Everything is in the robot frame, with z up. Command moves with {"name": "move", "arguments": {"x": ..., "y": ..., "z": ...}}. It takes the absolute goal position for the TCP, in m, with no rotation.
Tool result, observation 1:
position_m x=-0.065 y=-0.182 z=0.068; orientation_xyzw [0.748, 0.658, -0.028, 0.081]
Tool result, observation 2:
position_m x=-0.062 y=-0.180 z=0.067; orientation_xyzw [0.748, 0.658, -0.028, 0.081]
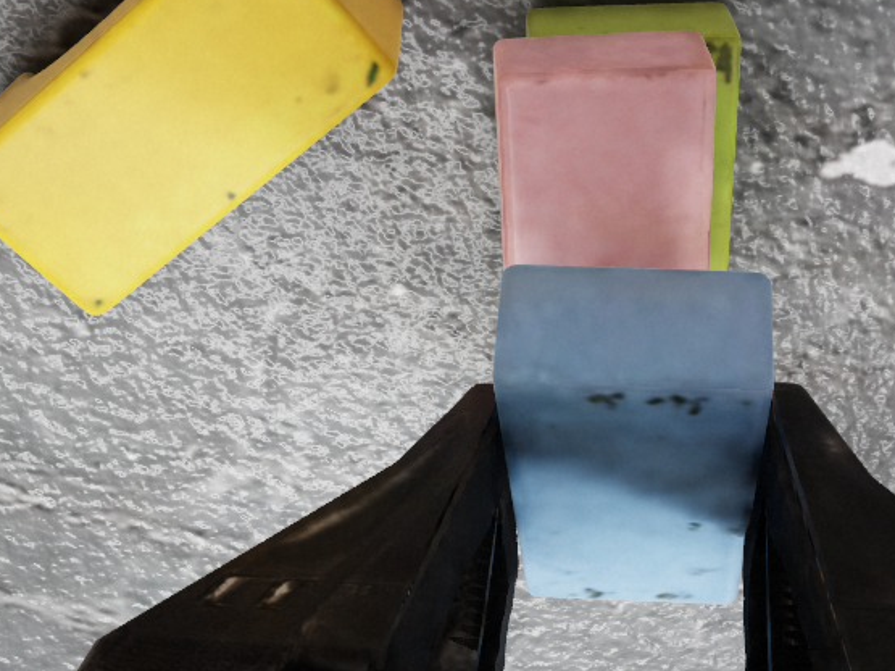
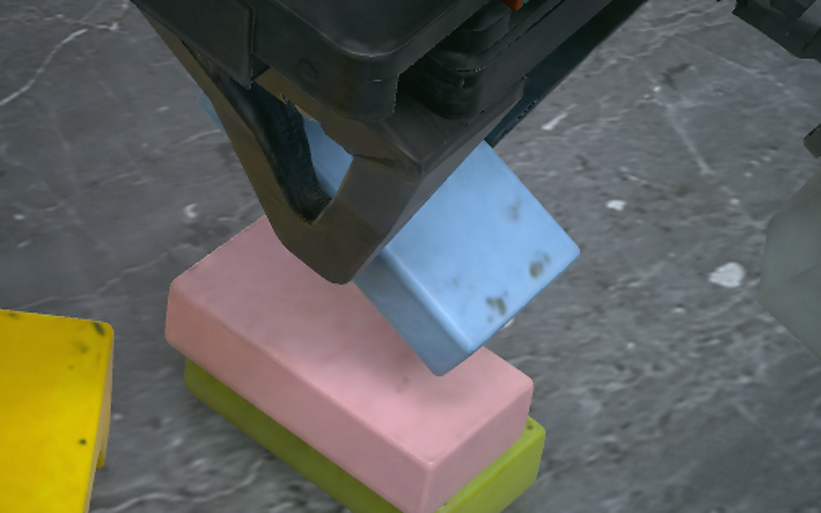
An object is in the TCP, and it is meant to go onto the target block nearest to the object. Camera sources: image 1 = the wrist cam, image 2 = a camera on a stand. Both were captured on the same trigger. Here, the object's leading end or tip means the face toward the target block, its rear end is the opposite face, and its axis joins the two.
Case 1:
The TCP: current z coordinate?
0.067

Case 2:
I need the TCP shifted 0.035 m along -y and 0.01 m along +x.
{"name": "move", "arguments": {"x": -0.052, "y": -0.215, "z": 0.067}}
